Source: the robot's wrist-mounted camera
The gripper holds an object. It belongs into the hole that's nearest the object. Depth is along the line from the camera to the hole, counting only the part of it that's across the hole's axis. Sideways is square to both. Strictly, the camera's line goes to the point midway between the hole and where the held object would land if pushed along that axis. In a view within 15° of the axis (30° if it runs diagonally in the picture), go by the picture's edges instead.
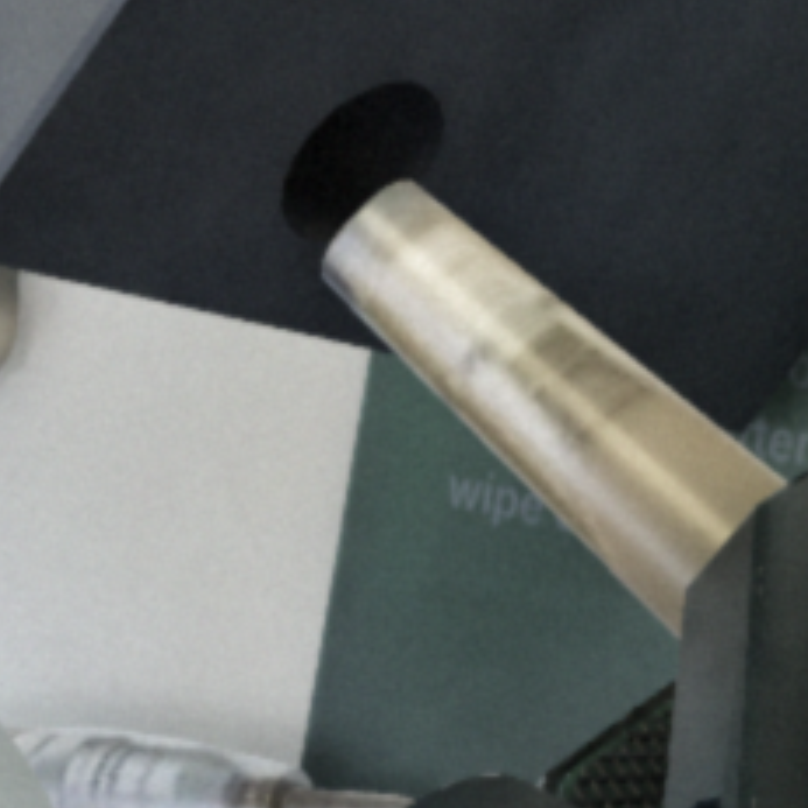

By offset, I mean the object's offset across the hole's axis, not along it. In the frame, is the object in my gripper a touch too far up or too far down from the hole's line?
down

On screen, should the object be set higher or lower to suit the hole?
higher

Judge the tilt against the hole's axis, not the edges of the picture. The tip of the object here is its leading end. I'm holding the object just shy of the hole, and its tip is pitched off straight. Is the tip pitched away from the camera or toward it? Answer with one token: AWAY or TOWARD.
TOWARD

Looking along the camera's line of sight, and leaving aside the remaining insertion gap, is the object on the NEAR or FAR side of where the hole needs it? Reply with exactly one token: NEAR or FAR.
NEAR
